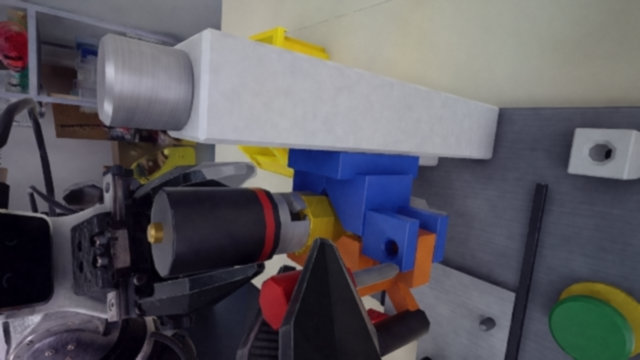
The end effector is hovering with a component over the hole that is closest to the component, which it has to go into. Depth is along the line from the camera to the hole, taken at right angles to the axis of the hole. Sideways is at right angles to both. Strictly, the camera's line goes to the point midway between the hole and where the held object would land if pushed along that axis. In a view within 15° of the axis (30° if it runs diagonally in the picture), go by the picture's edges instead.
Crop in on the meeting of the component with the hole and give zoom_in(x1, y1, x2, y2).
zoom_in(330, 220, 430, 320)
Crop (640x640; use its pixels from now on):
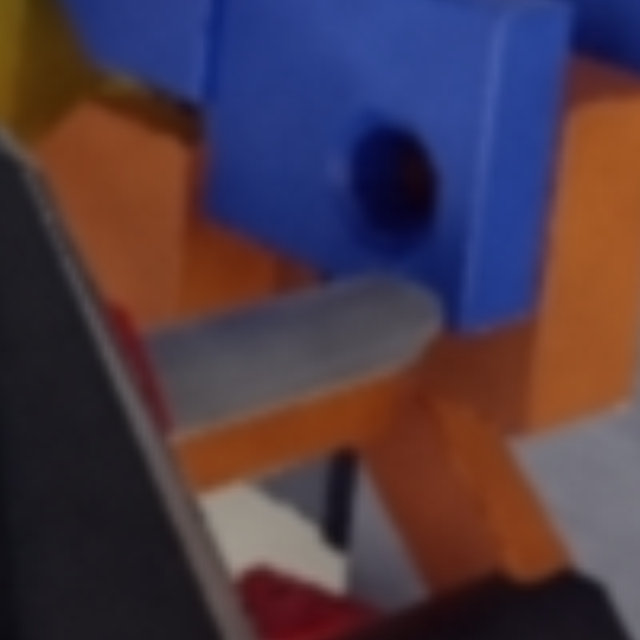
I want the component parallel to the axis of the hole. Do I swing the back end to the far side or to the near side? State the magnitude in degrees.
far side, 3.1°
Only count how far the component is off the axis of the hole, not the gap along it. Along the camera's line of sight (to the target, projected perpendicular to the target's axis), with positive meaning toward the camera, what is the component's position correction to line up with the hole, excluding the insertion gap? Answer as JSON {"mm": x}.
{"mm": -1.9}
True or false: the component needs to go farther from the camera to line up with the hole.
True
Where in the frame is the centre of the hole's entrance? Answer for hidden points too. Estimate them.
[381, 183]
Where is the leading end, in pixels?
[428, 309]
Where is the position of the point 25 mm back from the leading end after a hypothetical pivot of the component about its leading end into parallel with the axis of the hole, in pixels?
[157, 383]
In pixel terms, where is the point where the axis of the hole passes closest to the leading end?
[371, 186]
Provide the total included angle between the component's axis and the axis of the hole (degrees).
3.1°
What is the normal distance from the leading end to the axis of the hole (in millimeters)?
8.8 mm
